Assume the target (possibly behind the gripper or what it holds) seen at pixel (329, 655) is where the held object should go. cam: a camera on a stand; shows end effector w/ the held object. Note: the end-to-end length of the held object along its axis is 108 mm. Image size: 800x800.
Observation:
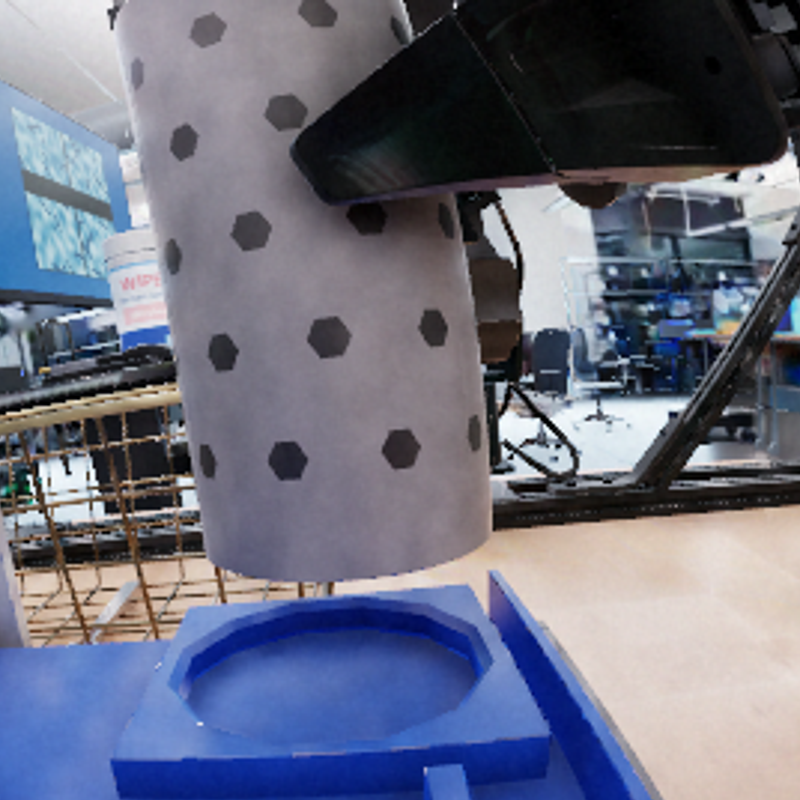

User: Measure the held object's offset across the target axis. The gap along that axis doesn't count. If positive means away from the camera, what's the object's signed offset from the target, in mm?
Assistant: +4.0 mm

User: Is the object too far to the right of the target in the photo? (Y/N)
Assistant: Y

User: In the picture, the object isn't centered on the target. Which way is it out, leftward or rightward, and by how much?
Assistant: Rightward, 5.9 mm
